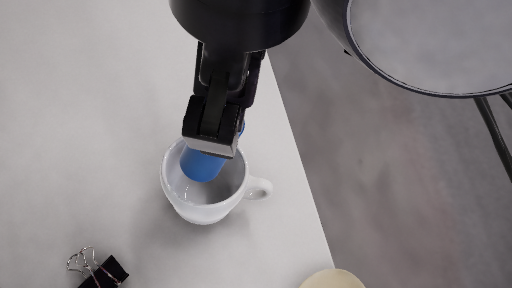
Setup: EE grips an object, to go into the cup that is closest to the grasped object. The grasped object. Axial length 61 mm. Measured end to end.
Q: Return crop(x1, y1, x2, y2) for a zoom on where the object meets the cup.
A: crop(120, 70, 300, 250)
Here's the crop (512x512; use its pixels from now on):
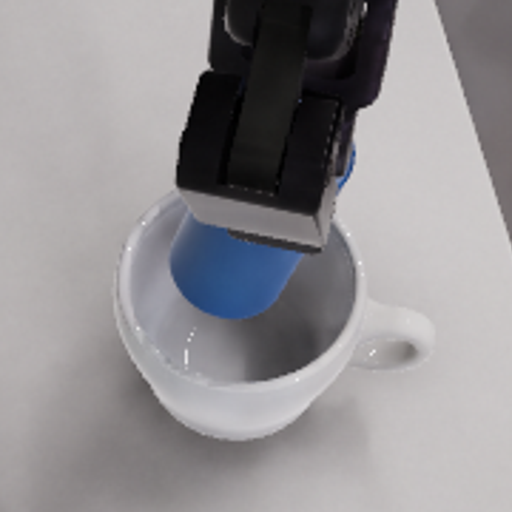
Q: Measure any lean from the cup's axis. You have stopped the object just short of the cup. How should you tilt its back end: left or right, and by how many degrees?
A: Left, 12°
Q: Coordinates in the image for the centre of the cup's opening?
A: (241, 279)
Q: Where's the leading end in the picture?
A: (226, 266)
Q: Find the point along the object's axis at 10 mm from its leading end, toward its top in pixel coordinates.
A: (236, 247)
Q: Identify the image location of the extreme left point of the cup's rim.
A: (126, 271)
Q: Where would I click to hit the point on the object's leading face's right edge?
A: (284, 276)
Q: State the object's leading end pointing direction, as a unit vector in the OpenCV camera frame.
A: [-0.30, 0.47, 0.83]
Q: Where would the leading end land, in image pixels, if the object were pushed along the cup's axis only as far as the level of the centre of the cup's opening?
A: (225, 278)
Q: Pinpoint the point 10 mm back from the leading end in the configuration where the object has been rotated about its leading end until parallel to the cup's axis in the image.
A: (228, 246)
